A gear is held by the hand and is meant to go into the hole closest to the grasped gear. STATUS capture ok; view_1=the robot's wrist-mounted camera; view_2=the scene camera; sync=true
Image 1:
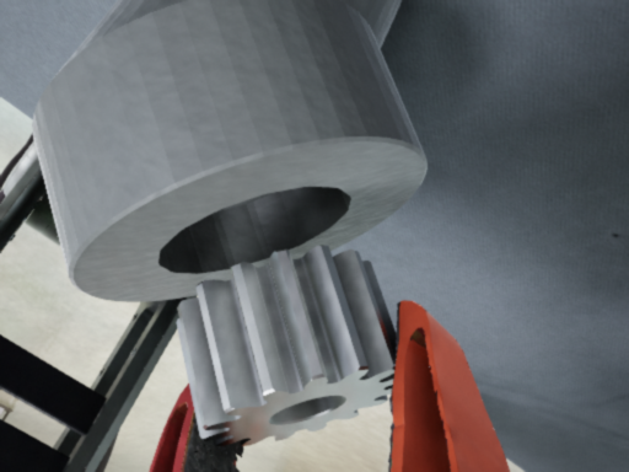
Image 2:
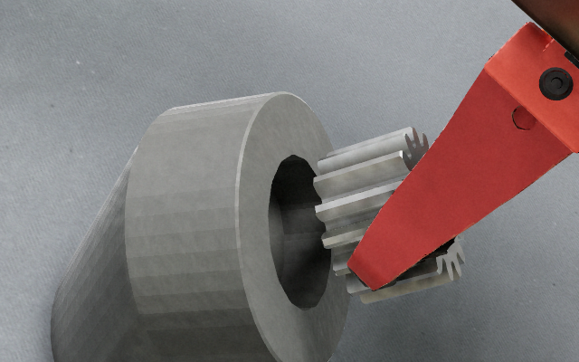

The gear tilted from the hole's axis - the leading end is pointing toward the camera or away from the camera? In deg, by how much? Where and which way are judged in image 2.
away, 1°
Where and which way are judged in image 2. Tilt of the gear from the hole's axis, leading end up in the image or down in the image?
down
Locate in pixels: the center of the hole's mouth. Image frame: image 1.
x=256, y=233
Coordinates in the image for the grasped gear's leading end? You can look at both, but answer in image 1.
x=275, y=295
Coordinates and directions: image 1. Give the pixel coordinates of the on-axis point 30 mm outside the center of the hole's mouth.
x=301, y=366
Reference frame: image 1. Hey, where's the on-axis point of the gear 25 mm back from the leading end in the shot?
x=307, y=409
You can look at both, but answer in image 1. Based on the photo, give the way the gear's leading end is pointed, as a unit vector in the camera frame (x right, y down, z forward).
[-0.27, -0.86, 0.44]
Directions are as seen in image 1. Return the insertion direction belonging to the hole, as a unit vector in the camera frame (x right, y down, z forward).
[-0.33, -0.90, 0.28]
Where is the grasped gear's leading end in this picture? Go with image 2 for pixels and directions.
x=348, y=228
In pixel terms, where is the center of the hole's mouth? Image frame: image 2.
x=301, y=232
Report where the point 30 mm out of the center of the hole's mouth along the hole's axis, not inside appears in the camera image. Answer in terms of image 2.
x=404, y=222
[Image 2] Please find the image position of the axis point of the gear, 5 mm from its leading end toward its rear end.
x=365, y=223
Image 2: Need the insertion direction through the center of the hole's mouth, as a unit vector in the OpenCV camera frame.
[-0.91, 0.10, 0.40]
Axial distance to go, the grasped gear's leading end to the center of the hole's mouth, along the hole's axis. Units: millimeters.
14.1 mm
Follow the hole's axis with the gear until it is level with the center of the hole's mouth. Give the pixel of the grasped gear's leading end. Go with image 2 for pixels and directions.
x=301, y=232
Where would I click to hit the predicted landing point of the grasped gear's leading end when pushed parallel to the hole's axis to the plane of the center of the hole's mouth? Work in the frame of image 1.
x=255, y=234
